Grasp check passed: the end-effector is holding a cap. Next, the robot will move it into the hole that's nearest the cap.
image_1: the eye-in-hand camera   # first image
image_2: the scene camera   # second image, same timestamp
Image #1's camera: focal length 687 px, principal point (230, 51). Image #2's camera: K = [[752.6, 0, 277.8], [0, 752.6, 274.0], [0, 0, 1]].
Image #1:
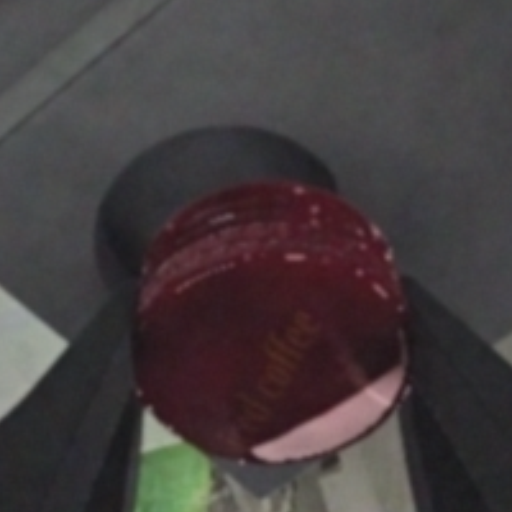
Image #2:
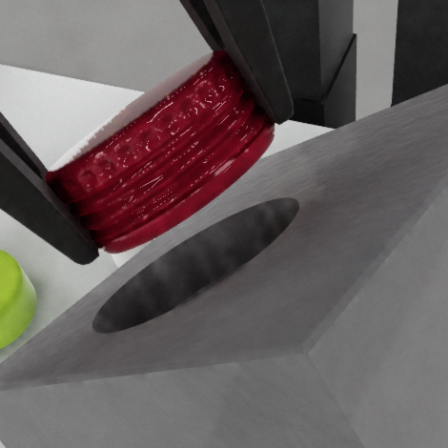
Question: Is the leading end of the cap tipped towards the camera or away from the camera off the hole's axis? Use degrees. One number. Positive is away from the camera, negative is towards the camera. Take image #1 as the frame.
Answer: -2.8
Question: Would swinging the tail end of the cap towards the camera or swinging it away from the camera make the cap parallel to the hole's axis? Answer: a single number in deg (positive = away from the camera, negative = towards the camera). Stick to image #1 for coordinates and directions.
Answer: -2.8
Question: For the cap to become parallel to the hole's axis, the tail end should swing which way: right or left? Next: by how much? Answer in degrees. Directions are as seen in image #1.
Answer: Right, 5.0°
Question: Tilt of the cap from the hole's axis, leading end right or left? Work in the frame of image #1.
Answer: Right
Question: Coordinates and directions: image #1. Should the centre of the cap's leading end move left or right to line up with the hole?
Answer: Left
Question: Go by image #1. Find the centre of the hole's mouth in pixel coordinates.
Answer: (223, 241)
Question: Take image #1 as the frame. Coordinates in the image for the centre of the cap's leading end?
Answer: (267, 280)
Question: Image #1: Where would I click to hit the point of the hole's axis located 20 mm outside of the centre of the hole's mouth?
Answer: (232, 325)
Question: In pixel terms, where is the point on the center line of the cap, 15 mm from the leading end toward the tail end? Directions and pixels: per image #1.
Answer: (272, 358)
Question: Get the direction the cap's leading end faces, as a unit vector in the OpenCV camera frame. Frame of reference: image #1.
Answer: [0.01, -0.39, 0.92]
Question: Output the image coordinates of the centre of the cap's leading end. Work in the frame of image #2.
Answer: (190, 190)
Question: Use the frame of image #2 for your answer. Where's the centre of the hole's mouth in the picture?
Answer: (194, 261)
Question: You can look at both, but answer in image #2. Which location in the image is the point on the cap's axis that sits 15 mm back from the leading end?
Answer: (138, 120)
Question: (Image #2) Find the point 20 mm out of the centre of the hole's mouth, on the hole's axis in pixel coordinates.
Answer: (135, 166)
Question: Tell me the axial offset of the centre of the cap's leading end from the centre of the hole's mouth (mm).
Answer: 11.4 mm
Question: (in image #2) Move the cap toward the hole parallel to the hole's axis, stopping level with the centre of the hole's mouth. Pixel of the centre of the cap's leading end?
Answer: (222, 243)
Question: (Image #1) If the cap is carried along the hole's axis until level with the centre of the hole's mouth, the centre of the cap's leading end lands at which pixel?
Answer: (258, 236)
